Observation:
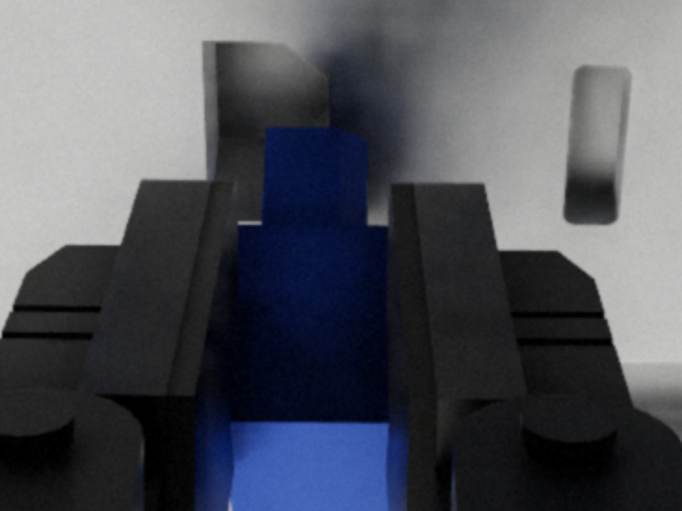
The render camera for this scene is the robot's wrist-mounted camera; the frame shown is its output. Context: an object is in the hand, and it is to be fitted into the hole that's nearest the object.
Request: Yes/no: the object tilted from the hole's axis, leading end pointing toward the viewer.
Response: Yes
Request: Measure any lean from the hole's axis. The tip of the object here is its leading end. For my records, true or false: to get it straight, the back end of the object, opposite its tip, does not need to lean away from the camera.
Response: True
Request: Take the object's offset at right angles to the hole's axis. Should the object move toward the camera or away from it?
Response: toward
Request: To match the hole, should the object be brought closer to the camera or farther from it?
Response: Closer
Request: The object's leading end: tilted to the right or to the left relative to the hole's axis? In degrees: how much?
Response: Left, 1°
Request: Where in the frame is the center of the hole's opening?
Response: (267, 134)
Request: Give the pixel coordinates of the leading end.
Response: (318, 184)
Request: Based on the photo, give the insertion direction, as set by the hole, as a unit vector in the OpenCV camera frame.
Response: [0.01, -0.52, 0.85]
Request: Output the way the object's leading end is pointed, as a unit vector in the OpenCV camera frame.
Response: [0.01, -0.75, 0.66]
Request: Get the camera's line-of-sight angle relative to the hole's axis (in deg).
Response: 39°
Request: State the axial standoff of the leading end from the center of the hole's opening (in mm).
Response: 2.9 mm
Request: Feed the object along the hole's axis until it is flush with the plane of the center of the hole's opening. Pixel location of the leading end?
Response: (319, 161)
